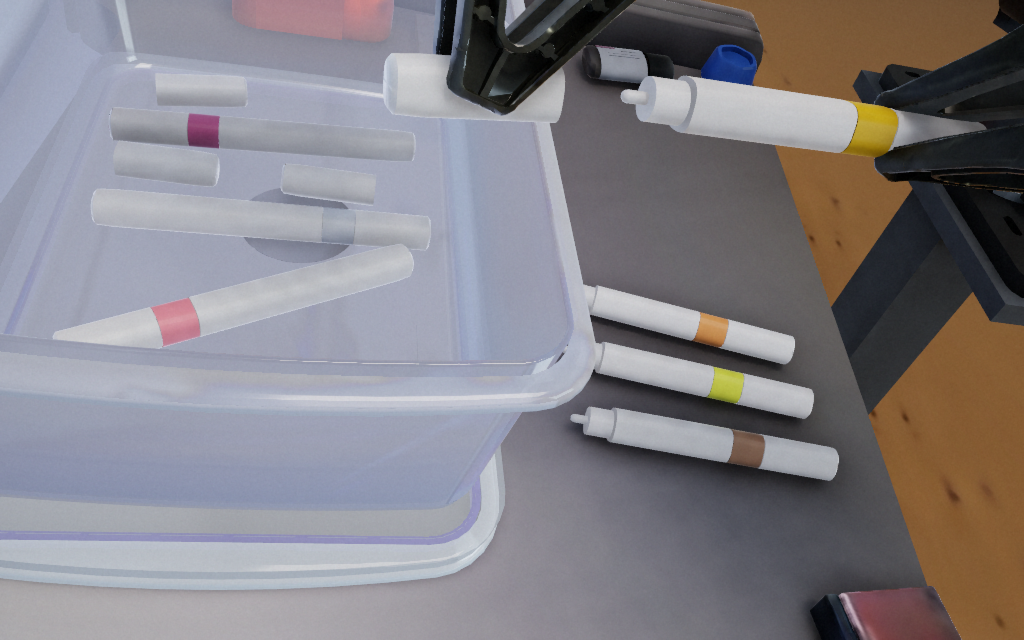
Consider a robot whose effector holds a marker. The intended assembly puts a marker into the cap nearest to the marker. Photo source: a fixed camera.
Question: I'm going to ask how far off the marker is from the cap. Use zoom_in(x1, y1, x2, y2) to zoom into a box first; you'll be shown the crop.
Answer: zoom_in(470, 0, 750, 280)
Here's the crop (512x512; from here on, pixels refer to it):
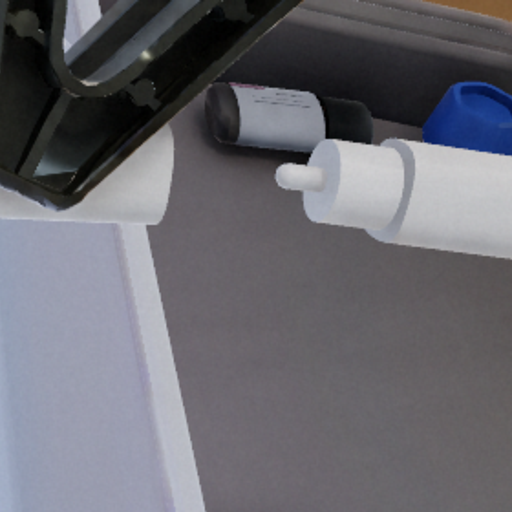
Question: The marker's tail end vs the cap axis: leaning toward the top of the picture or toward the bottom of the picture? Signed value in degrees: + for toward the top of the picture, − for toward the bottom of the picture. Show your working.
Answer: Leading end at [276, 174]
30 mm back along its center line: [484, 203]
If it were straight, that would be at [484, 185]
The difference has a component of 17.9 px toward the bottom of the picture
At about 7.9 px/mm, that's 17.9 / 7.9 = 2.3 mm
Its tail end leans asin(2.3 / 30) = 4° that way, so its leading end points toward the top of the picture
Answer: -4
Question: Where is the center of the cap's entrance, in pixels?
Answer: [152, 169]
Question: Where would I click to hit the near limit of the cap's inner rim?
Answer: [169, 170]
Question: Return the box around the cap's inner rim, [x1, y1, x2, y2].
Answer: [137, 122, 170, 215]
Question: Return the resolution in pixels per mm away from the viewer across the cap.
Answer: 3.0
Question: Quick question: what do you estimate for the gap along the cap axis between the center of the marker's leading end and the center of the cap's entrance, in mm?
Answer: 16.5
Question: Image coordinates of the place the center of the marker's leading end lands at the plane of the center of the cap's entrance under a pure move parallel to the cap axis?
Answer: [153, 167]
